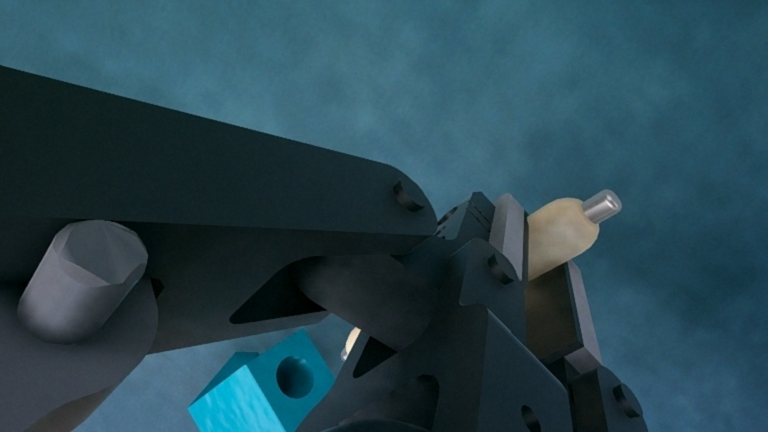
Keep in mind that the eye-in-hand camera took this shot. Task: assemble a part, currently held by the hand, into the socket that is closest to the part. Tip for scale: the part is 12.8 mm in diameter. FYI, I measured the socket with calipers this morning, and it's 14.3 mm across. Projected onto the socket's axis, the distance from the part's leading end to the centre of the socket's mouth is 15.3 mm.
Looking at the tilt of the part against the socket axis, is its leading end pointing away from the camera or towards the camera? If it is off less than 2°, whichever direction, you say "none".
none
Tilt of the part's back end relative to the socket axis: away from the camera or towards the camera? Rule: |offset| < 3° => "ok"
ok
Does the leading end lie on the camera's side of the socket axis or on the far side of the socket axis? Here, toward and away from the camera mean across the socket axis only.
far side
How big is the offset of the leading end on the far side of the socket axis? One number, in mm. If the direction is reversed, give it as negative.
10.0
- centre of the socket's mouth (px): [295, 376]
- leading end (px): [344, 356]
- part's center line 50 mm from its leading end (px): [448, 296]
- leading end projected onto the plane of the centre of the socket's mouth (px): [320, 370]
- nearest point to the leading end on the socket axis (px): [318, 362]
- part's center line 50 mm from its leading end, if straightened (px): [446, 296]
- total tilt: 0.6°
